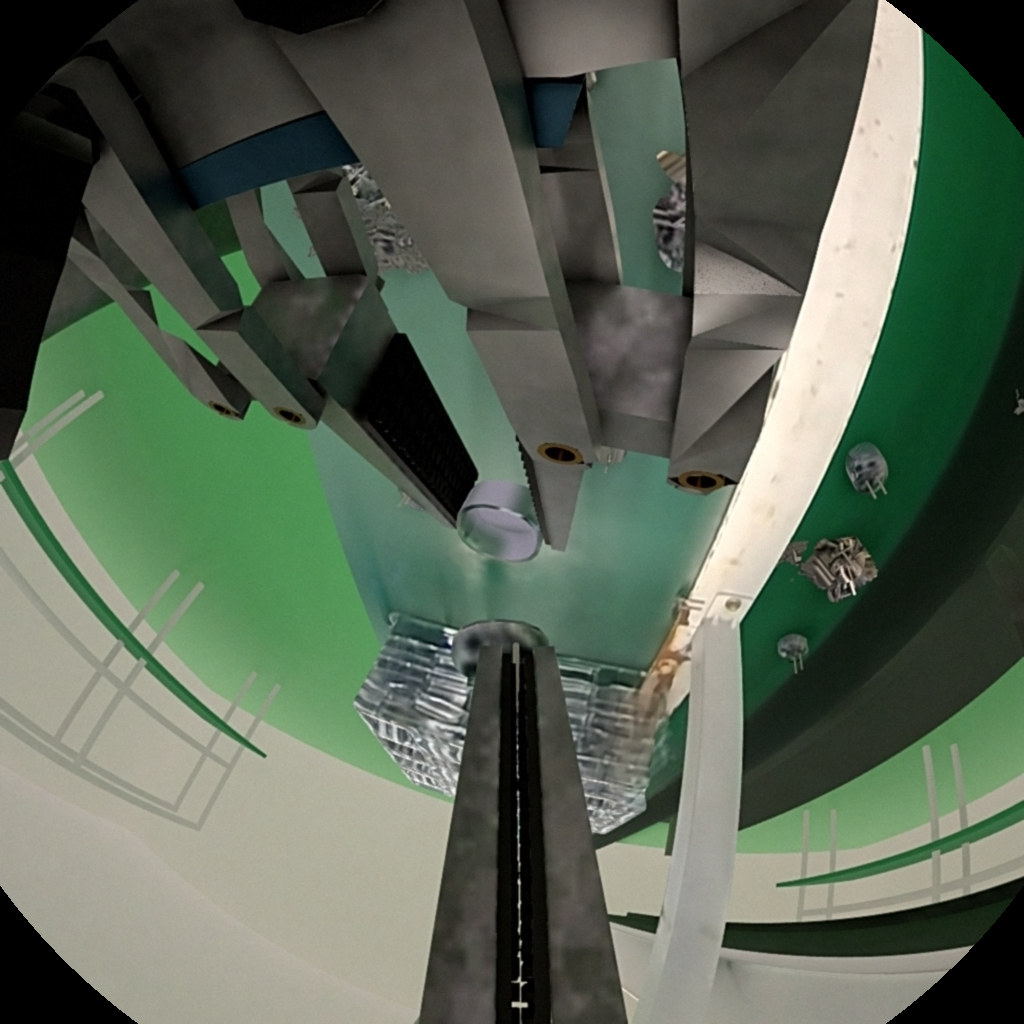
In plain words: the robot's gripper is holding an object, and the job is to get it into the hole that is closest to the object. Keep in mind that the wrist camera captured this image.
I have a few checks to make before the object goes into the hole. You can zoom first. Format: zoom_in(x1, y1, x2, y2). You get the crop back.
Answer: zoom_in(380, 450, 670, 740)
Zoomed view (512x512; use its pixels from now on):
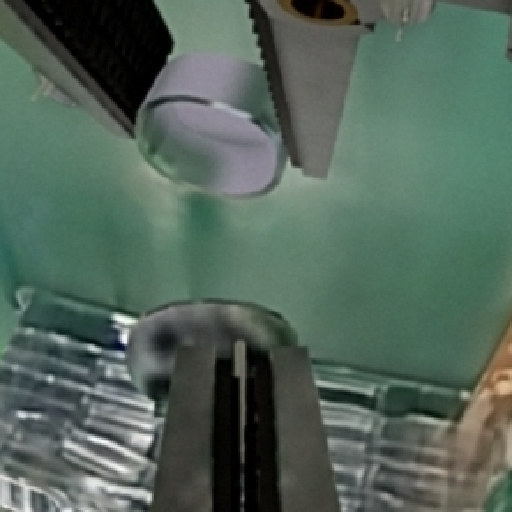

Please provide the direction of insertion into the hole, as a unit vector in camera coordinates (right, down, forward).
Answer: [0.27, -0.63, 0.72]

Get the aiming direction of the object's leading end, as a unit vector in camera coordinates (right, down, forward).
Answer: [0.00, -0.38, 0.93]

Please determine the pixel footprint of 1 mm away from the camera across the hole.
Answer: 4.0

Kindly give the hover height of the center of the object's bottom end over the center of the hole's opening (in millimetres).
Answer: 38.6 mm

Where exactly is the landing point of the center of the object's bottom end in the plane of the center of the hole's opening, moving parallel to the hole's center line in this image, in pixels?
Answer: [279, 164]

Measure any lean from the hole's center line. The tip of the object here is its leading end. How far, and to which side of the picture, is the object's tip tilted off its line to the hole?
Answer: 10° to the left

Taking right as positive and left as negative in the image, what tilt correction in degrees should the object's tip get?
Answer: 10°

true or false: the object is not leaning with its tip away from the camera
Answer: false

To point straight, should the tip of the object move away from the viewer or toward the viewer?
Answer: toward
